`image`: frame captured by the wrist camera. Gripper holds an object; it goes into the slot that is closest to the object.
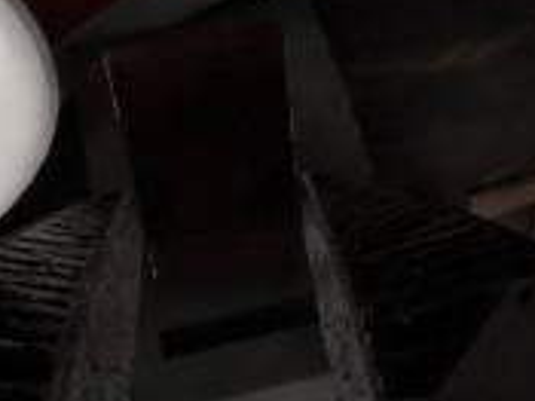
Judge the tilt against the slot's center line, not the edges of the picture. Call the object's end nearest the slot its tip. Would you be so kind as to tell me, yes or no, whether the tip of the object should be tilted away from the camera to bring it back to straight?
Yes
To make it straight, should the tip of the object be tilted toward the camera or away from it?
The tip should be tilted 8.2° away from the camera.
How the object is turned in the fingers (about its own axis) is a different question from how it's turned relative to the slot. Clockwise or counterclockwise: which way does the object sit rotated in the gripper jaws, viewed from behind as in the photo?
Counterclockwise
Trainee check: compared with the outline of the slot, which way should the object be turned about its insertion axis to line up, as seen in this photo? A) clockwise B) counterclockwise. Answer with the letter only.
B
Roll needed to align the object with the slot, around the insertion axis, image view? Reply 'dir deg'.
ccw 2.6
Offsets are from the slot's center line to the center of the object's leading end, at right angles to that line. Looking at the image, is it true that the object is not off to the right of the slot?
Yes
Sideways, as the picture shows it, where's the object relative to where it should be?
Too far left
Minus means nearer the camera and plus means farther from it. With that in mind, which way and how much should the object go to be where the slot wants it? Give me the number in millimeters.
-9.4 mm
